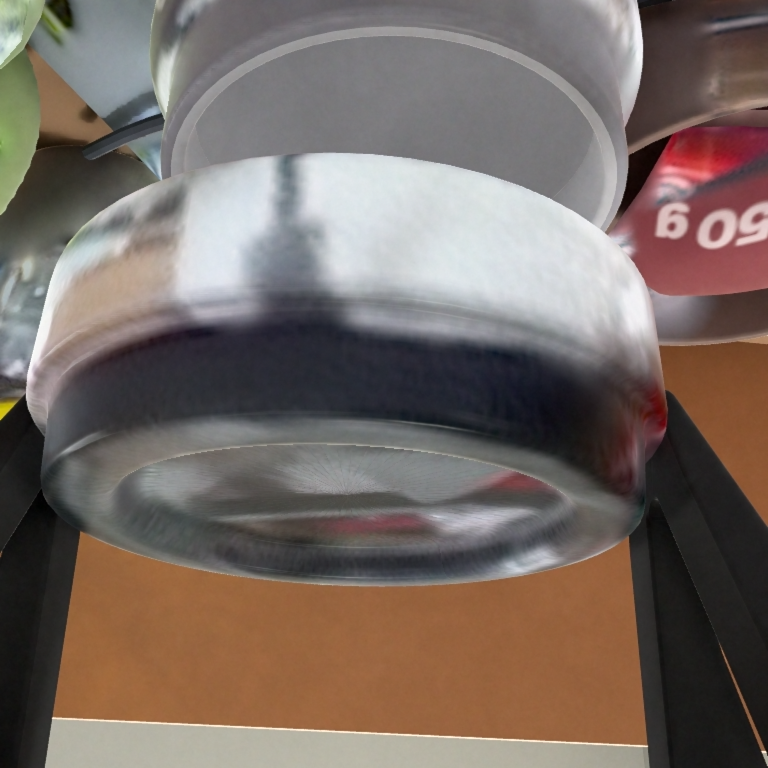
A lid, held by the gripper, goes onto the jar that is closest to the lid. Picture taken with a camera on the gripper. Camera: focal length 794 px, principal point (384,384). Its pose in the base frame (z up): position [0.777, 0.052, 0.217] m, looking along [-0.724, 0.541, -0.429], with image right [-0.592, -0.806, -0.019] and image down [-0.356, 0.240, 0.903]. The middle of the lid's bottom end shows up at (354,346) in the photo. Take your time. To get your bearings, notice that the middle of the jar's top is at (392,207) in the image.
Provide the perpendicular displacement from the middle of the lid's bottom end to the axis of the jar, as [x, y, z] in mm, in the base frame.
[-10.8, 1.3, 0.0]
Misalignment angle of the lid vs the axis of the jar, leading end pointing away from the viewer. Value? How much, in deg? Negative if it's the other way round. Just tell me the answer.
0
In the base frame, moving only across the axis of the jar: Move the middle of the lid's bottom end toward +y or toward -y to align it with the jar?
+y
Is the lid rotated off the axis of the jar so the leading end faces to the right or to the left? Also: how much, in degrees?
0°
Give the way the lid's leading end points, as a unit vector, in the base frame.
[-0.01, 0.00, -1.00]
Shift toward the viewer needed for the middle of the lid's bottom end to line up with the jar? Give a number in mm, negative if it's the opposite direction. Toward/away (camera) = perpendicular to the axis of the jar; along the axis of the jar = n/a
-9.3
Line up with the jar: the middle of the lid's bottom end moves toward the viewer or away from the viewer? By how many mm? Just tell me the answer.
9.3 mm away
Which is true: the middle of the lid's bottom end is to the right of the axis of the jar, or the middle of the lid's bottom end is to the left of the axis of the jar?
left
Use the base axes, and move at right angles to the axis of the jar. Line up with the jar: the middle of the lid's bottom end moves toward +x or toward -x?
-x
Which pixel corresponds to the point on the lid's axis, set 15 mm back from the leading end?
(350,440)
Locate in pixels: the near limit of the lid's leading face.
(351,147)
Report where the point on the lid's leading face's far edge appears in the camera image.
(356,448)
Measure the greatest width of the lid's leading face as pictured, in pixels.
599
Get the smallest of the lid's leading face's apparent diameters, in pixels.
299
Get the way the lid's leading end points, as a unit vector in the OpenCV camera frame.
[0.03, -0.90, 0.43]
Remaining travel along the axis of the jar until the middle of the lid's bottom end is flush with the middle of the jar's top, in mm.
33.3 mm
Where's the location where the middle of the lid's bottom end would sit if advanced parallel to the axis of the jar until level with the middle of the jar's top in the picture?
(361,170)
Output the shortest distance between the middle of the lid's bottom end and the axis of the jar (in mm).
10.9
